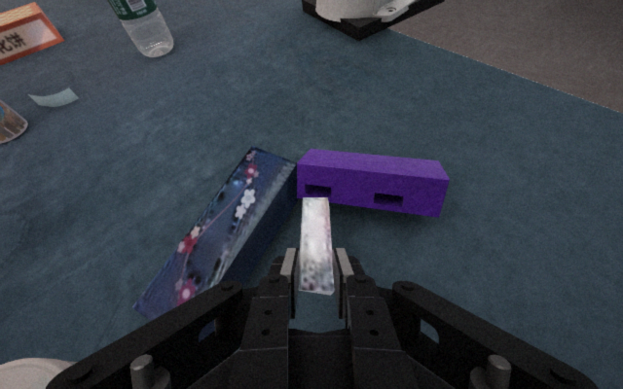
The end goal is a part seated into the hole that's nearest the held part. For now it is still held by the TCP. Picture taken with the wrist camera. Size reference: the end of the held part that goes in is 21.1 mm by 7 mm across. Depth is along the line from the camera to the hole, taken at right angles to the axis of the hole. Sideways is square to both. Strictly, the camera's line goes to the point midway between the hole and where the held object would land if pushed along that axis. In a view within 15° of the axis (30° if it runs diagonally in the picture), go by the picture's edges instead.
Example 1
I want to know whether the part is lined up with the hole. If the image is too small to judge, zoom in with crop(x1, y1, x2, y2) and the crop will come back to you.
crop(240, 180, 360, 300)
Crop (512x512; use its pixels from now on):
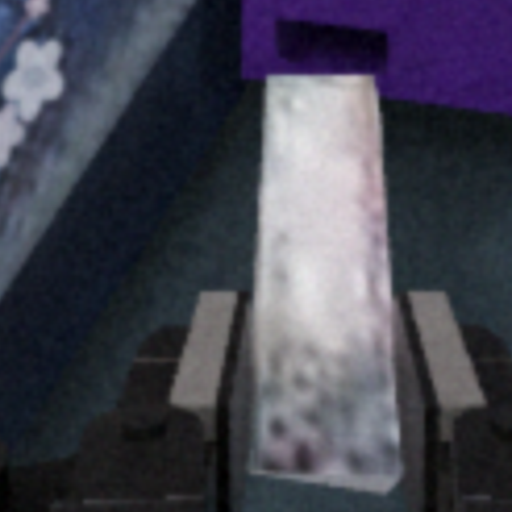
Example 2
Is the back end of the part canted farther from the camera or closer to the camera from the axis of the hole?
Farther
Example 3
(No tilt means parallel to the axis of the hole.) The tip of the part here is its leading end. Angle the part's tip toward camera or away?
away
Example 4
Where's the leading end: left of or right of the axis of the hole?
Right
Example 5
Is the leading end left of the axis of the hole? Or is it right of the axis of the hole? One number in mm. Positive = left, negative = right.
-2
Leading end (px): [321, 89]
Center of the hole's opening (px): [331, 46]
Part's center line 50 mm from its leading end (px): [321, 303]
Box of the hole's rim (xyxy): [275, 18, 388, 75]
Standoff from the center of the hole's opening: 19 mm
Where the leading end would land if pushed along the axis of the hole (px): [343, 48]
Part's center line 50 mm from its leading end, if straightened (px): [243, 238]
